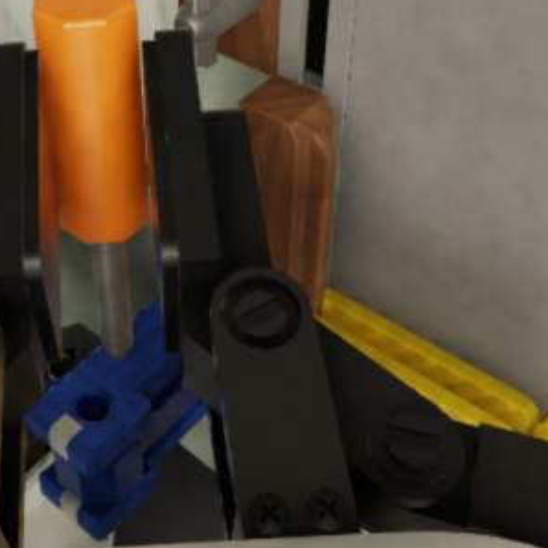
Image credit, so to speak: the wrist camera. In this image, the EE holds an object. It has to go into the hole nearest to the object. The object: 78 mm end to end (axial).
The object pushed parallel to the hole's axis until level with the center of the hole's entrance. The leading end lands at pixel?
(122, 408)
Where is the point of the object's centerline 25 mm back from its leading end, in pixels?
(109, 259)
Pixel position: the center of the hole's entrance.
(91, 404)
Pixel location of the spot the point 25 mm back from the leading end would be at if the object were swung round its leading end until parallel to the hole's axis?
(110, 260)
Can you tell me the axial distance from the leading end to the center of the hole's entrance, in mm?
16
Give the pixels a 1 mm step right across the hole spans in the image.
5.0
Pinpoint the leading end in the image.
(118, 354)
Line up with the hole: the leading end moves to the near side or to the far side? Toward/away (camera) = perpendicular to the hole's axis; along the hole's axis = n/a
Far side
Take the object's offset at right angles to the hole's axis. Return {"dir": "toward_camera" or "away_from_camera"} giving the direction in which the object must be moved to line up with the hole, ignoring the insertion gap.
{"dir": "away_from_camera"}
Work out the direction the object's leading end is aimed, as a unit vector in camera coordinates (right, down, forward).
[0.08, 0.80, 0.60]
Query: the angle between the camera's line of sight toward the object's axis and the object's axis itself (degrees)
41
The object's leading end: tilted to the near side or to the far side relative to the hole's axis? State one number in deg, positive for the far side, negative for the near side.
-1
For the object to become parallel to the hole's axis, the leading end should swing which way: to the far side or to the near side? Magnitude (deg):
1° to the far side
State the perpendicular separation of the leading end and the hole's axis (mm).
6
